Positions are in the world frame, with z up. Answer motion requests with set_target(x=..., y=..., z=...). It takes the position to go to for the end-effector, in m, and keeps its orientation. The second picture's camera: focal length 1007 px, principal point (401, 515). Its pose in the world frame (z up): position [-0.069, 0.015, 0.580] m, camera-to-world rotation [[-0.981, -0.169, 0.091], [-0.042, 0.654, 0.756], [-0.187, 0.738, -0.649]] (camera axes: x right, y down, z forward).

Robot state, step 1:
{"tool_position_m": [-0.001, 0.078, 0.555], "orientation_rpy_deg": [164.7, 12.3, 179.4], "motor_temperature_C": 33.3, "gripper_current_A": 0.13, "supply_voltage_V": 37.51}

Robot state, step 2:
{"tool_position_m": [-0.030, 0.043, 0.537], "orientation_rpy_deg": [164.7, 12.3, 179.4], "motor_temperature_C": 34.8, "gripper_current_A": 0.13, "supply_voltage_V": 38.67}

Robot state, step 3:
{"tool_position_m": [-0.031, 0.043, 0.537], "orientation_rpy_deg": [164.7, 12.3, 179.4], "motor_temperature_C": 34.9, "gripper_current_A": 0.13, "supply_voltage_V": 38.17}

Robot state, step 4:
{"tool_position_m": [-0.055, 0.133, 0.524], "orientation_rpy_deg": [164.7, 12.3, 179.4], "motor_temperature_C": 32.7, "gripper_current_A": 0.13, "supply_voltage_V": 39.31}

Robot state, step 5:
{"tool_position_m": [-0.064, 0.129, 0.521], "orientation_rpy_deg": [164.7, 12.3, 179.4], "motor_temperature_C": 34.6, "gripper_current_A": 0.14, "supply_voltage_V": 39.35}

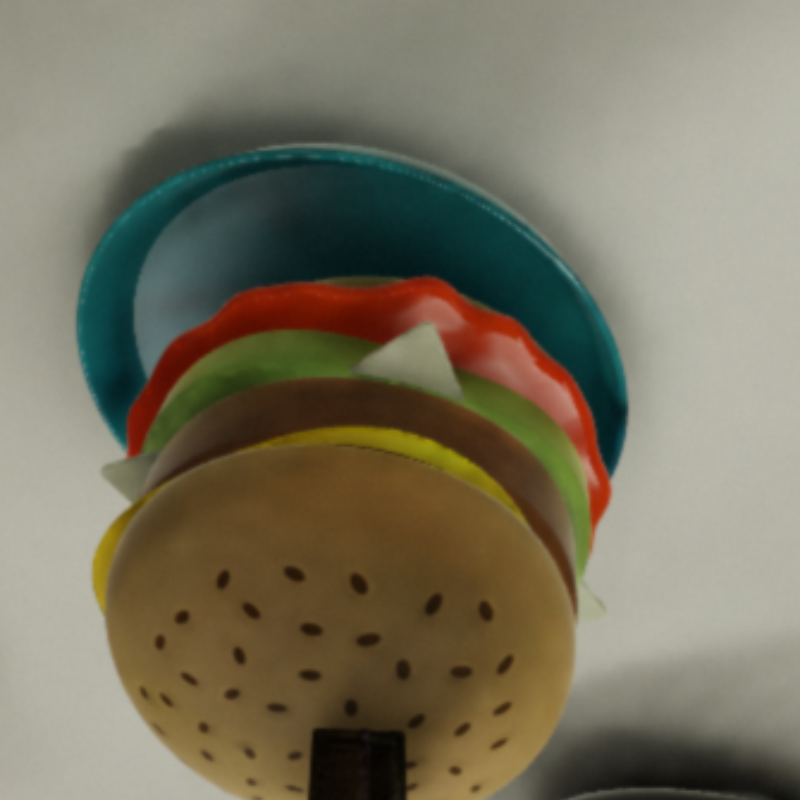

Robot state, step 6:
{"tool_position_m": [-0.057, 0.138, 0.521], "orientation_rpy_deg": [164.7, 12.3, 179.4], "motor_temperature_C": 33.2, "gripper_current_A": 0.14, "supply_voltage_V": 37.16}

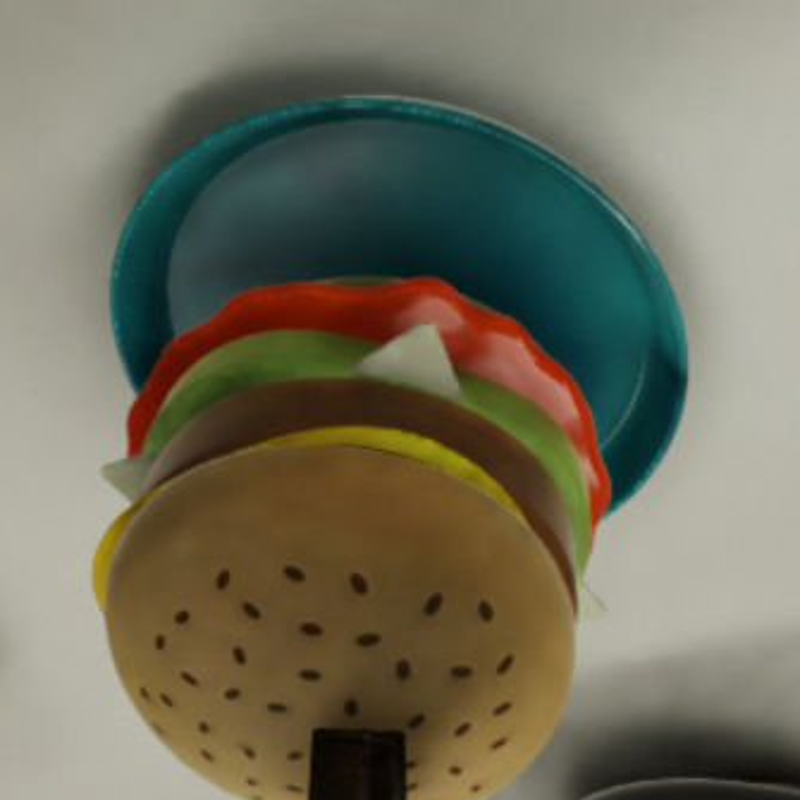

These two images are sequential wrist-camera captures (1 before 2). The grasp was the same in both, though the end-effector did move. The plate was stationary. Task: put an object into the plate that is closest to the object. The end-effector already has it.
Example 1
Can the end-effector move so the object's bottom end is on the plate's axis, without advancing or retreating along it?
set_target(x=-0.057, y=0.128, z=0.521)
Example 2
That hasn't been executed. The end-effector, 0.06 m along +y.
set_target(x=-0.057, y=0.198, z=0.521)
